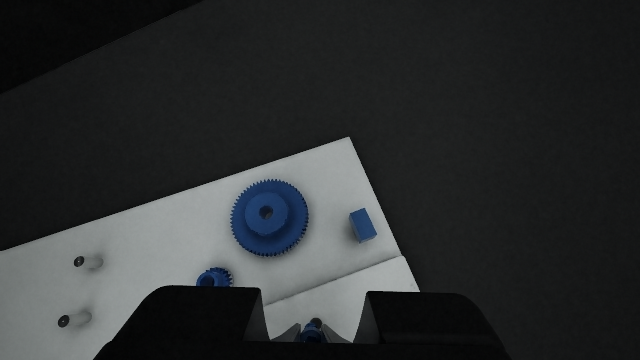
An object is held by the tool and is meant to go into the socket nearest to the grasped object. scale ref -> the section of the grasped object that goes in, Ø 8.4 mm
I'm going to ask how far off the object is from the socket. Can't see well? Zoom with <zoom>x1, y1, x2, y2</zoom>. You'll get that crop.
<zoom>260, 260, 360, 360</zoom>
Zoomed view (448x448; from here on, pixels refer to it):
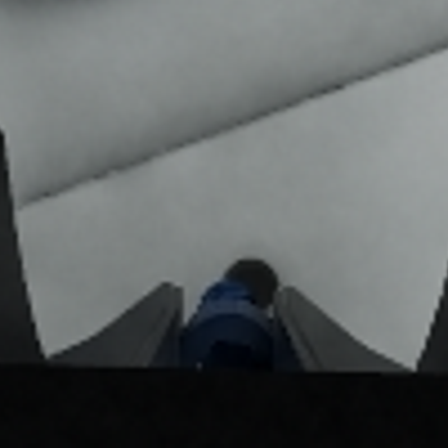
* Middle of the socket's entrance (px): (250, 291)
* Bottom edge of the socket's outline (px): (250, 325)

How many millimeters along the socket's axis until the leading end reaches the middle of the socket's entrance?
Can't tell exactly when looking along the axis: roughly 0 to 22 mm. A side view would settle it.

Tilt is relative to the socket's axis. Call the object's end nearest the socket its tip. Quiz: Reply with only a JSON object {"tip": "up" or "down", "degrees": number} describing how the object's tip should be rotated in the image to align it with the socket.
{"tip": "down", "degrees": 4}

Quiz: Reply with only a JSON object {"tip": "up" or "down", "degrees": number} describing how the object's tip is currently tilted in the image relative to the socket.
{"tip": "up", "degrees": 4}
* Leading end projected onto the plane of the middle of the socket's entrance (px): (236, 293)
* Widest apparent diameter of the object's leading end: 66 px
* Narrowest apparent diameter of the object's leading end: 59 px
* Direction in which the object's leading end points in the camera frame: [-0.02, 0.29, 0.96]
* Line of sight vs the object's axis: 12°

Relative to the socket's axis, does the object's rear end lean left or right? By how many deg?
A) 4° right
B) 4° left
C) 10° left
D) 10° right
A
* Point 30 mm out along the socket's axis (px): (236, 326)
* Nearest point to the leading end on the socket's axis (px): (242, 310)
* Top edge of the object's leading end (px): (227, 278)
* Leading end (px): (227, 311)
